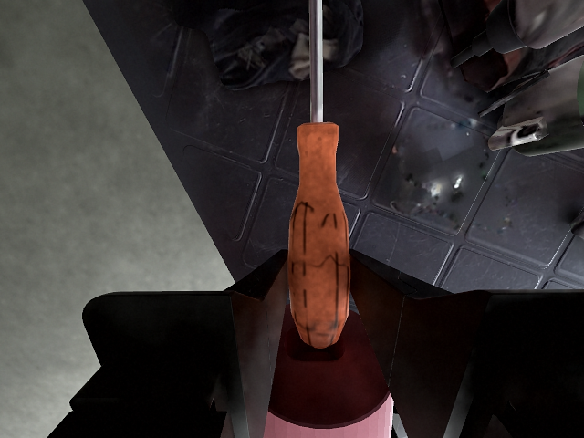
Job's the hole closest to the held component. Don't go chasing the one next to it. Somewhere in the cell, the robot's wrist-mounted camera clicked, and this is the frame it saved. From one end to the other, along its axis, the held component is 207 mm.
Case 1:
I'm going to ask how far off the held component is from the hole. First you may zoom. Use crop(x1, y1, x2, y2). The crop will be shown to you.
crop(170, 108, 500, 438)
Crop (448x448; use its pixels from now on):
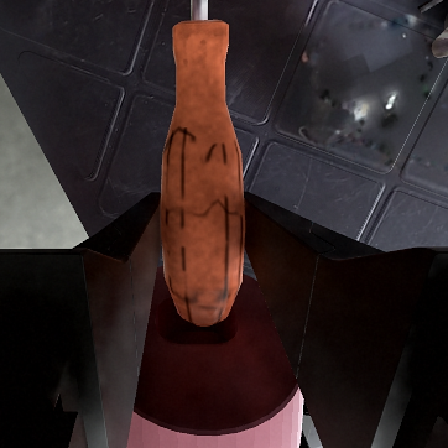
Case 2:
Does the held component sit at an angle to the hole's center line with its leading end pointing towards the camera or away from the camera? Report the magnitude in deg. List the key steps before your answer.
If it were straight, the held component would be seen about 50° from end-on
It's seen about 52° from end-on
Its rear end leans 52 - 50 = 2° away from the camera, so its leading end points towards the camera
Final answer: towards, 2°
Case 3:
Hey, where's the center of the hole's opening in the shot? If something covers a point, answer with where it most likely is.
x=195, y=317
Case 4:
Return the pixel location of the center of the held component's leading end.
x=202, y=316
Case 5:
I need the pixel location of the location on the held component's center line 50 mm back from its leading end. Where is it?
x=201, y=192
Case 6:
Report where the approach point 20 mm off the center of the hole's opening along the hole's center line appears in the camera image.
x=195, y=271
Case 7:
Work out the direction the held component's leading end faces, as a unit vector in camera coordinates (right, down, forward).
[0.02, 0.99, 0.11]
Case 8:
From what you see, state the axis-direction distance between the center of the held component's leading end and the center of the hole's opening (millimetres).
1.0 mm
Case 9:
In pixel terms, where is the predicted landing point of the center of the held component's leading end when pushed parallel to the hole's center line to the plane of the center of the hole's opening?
x=202, y=318
